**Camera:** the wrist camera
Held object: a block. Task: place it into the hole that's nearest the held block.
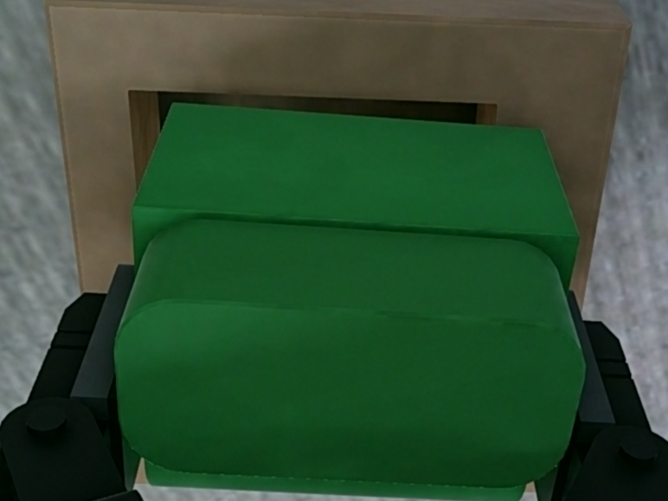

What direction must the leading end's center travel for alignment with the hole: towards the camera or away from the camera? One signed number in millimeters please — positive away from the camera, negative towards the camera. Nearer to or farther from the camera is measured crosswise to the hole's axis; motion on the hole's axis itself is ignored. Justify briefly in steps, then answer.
Leading end at (346, 273), hole at (312, 256)
Gap along the axis ≈ 12.8 mm
Pushed straight in, it lands at (347, 239)
Its miss has a component of 18.6 px towards the camera
Scale that way ≈ 4.43 px/mm
Offset = 18.6 / 4.43 = 4.2 mm
Answer: 4.2

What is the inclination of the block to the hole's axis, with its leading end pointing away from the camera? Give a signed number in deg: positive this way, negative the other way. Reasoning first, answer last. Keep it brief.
If it were straight, the block would be seen about 31° from end-on
It's seen about 32° from end-on
Its back end leans 32 - 31 = 1° away from the camera, so its leading end points towards the camera
Answer: -1

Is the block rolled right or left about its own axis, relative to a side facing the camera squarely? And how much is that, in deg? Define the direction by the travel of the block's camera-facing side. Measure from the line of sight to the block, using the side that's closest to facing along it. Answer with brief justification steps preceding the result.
Across its leading end, its midline runs from (175, 262) to (514, 283)
Square to the camera, that would run from (176, 269) to (515, 276)
So it's rolled about 3° right
Answer: right, 3°

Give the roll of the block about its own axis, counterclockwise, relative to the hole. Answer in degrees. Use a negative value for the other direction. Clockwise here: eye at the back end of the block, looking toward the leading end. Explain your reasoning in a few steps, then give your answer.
Across its leading end, its midline runs from (175, 262) to (514, 283)
Matched to the hole, that would run from (175, 268) to (515, 278)
So it's rolled about 2° clockwise
Answer: -2

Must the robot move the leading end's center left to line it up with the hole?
yes

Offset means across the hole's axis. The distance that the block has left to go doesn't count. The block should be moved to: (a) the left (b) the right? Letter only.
a
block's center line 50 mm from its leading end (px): (343, 455)
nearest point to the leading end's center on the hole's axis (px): (309, 290)
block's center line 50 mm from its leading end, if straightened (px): (342, 453)
